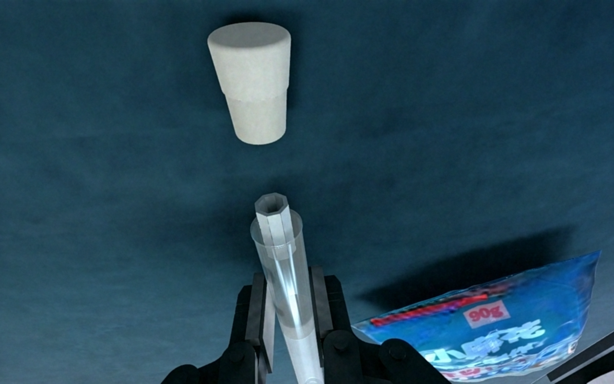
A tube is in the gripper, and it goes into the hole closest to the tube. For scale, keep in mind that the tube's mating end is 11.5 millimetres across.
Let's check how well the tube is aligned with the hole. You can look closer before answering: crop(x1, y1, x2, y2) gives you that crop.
crop(150, 80, 390, 320)
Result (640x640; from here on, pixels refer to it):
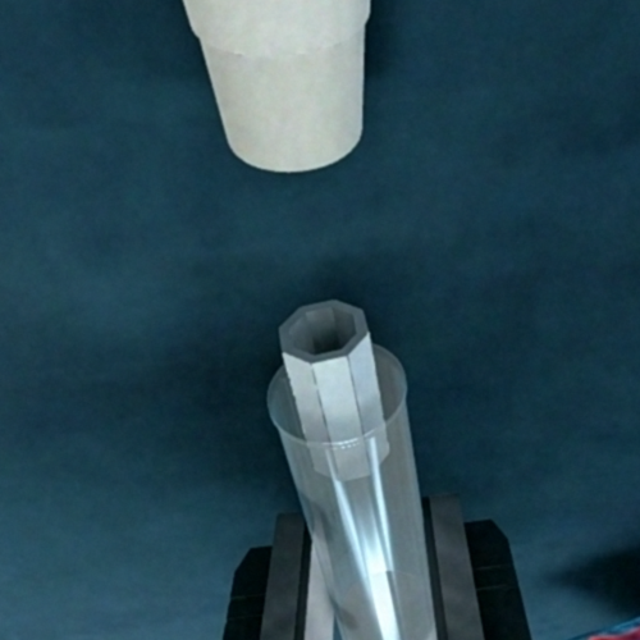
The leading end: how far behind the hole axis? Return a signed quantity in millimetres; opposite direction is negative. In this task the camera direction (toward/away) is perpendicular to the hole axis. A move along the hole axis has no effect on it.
-3
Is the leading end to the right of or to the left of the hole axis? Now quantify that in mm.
0 mm
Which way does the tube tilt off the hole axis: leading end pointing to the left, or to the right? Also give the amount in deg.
4° left
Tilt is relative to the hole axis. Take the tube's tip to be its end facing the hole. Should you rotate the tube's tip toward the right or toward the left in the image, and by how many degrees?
Toward the right, 4°
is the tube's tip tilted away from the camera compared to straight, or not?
yes
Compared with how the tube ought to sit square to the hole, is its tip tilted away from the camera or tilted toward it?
Away from the camera
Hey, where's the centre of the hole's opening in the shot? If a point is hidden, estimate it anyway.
(295, 136)
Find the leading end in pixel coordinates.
(323, 330)
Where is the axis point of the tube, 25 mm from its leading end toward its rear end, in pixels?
(350, 451)
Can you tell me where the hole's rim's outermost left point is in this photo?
(236, 141)
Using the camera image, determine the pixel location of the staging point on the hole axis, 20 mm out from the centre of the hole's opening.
(312, 270)
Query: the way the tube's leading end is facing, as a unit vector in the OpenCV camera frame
[-0.09, -0.75, -0.65]
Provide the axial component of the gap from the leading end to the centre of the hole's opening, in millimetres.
28
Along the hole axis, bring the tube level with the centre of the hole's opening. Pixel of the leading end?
(301, 148)
